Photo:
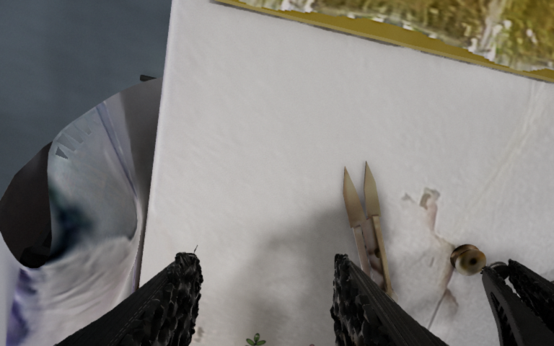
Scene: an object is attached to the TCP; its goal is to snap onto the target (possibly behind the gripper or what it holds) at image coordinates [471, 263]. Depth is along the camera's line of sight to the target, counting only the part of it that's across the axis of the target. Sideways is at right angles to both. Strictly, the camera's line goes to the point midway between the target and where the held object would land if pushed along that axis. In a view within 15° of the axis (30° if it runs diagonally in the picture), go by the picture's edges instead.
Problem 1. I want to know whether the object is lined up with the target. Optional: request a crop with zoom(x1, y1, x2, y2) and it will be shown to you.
zoom(430, 200, 530, 300)
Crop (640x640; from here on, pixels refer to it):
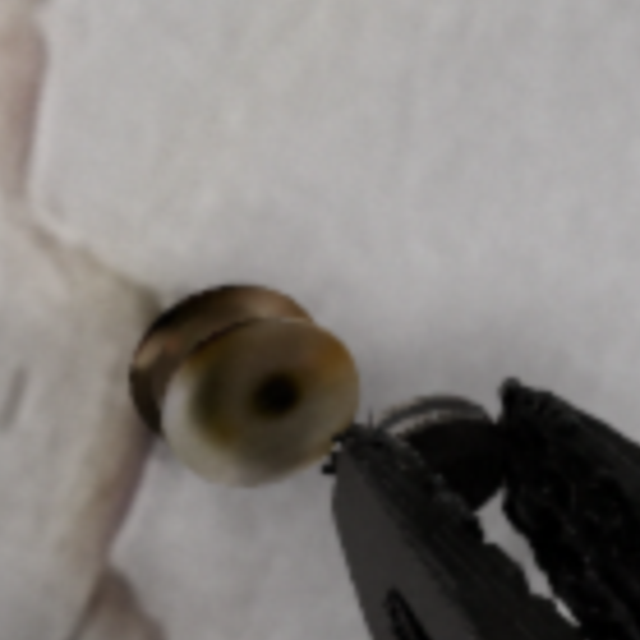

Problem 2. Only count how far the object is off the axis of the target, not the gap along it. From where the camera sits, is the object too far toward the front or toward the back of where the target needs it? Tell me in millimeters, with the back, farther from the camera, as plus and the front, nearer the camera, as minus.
+2.8 mm

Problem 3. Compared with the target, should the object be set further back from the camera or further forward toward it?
Further forward

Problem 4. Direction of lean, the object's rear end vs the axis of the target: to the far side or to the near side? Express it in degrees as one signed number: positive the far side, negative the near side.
9

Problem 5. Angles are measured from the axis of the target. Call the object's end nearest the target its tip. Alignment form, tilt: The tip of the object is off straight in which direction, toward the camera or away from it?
The tip is off straight by 9° toward the camera.

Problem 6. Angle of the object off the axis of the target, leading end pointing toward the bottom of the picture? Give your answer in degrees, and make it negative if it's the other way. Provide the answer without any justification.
-5
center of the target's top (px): x=262, y=405
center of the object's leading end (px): x=414, y=449
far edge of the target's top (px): x=323, y=461
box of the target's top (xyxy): [163, 319, 361, 488]
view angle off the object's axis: 55°
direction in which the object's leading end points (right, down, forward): [-0.05, -0.45, 0.89]
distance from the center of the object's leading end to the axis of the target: 8.7 mm
